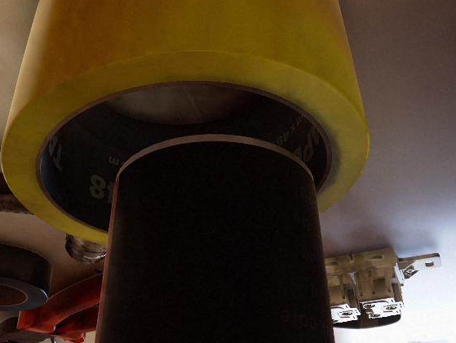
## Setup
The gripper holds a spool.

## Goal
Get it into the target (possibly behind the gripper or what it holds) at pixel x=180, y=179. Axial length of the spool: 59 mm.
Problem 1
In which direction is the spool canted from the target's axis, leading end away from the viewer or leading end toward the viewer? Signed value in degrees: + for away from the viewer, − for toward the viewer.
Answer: 0

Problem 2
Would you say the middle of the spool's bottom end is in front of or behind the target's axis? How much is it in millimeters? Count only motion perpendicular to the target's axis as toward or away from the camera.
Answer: in front, 5.8 mm

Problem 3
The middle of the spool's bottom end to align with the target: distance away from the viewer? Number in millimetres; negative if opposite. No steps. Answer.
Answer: 5.8

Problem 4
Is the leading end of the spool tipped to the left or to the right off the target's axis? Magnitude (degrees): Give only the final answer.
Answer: right, 1 degree

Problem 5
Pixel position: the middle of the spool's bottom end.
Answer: x=214, y=192

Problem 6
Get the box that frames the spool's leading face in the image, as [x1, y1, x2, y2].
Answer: [115, 134, 313, 235]

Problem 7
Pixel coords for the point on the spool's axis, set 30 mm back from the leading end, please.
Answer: x=214, y=306

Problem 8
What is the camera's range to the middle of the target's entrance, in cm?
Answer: 14.6 cm

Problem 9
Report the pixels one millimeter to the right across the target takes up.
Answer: 3.6

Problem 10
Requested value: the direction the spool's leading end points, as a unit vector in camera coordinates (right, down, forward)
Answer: [0.02, -0.82, 0.57]

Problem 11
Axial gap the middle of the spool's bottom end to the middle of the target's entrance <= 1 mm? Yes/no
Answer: no

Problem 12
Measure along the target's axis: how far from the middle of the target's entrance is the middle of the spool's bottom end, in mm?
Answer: 7.4 mm

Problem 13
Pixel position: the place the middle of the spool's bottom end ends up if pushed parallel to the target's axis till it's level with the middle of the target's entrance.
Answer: x=213, y=168

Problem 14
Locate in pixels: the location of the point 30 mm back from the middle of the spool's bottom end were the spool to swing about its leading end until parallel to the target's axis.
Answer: x=216, y=306
